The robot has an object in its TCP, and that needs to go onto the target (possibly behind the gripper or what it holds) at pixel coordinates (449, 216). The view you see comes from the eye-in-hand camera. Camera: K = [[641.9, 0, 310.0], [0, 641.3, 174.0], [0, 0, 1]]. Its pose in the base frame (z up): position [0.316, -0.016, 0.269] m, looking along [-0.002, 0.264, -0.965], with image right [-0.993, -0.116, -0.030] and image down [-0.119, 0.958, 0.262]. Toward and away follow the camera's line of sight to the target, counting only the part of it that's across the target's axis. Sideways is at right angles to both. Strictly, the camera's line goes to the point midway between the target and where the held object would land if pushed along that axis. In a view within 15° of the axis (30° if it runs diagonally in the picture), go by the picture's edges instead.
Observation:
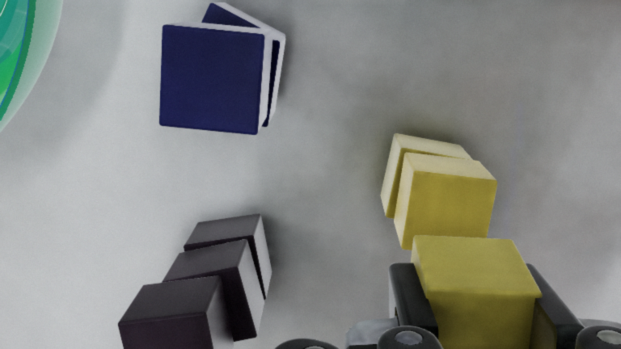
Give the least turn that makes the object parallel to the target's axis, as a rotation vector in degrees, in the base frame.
[8, 1, 0]
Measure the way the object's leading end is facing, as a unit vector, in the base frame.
[0.02, -0.13, -0.99]
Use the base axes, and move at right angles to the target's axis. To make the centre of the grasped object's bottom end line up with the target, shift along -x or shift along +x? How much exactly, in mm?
2 mm -x
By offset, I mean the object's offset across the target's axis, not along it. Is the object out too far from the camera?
Yes
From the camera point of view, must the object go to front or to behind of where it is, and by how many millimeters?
To front, 6 mm
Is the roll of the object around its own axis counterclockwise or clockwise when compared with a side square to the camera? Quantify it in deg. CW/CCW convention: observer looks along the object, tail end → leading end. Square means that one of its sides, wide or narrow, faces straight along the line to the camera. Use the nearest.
23° clockwise
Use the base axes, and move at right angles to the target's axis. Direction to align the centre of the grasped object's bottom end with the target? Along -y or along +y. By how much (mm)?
8 mm -y
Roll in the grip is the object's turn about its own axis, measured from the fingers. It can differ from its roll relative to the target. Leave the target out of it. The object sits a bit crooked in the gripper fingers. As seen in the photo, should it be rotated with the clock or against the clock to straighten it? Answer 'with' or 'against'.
against
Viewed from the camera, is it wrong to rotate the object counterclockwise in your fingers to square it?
No
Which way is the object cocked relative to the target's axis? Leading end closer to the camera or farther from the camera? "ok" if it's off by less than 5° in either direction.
Closer
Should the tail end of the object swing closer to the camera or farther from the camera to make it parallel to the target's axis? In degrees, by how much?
7° closer
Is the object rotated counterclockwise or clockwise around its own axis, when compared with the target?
Counterclockwise
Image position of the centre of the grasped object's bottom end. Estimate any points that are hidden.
x=456, y=278
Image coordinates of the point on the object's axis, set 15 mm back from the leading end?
x=468, y=311
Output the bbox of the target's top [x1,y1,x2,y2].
[400, 170, 499, 260]
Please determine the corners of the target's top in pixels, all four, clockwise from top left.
x=413, y=170, x=499, y=180, x=483, y=260, x=400, y=250
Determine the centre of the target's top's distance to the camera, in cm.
20.0 cm
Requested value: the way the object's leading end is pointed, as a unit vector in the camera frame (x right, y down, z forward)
[0.02, -0.39, 0.92]
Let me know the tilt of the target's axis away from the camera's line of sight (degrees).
21
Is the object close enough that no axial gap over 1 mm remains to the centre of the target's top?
No
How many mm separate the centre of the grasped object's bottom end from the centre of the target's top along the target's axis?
28 mm
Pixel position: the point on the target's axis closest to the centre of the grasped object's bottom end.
x=468, y=251
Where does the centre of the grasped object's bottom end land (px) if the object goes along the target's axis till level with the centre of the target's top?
x=439, y=240
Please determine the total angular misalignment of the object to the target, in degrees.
8
